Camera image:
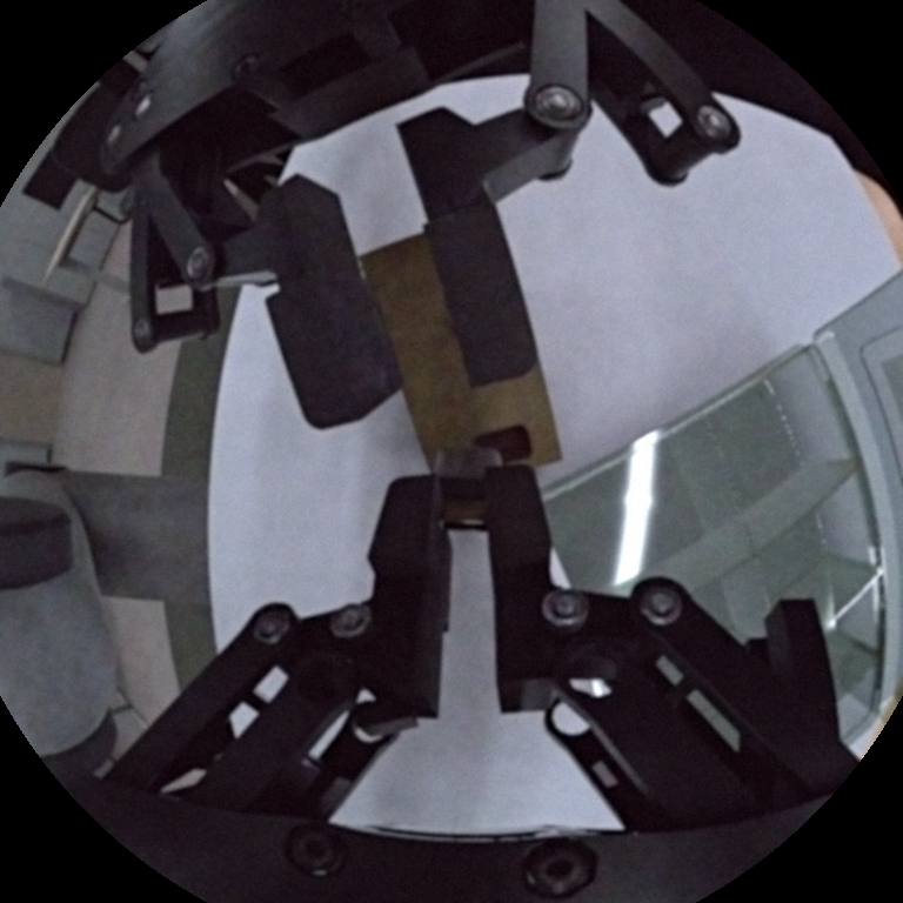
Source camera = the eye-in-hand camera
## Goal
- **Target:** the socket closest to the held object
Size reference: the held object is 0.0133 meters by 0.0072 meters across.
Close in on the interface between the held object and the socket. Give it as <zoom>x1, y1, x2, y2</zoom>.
<zoom>370, 330, 590, 550</zoom>
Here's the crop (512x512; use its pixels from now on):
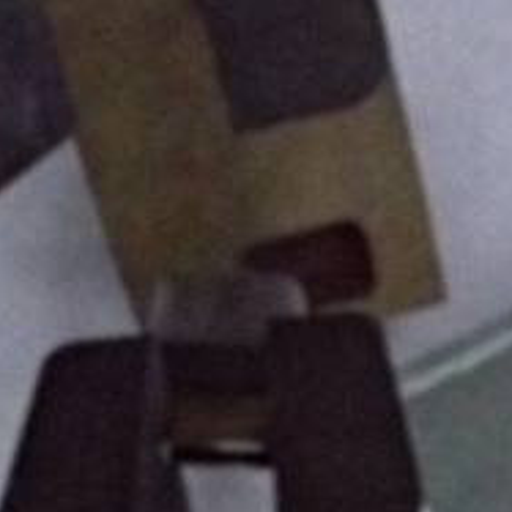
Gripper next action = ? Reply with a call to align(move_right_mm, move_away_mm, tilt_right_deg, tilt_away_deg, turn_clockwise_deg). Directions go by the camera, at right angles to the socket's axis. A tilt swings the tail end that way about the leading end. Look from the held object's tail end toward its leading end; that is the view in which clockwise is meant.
align(9.0, 8.3, 0, -1, -19)
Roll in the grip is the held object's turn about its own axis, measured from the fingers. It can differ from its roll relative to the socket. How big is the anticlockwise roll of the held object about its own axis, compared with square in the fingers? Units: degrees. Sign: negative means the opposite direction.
-10
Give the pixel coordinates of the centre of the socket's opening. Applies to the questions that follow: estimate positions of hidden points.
(309, 271)
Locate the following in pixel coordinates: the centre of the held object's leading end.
(230, 307)
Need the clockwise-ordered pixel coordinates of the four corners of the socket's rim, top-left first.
(234, 248), (362, 214), (381, 294), (257, 326)
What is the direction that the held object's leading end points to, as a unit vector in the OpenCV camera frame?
[0.07, -0.35, 0.94]
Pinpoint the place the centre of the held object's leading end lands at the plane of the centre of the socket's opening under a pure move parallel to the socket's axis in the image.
(237, 216)
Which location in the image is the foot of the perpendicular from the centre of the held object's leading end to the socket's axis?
(329, 381)
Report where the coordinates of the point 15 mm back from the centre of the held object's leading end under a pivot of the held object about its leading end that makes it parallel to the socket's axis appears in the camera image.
(224, 378)
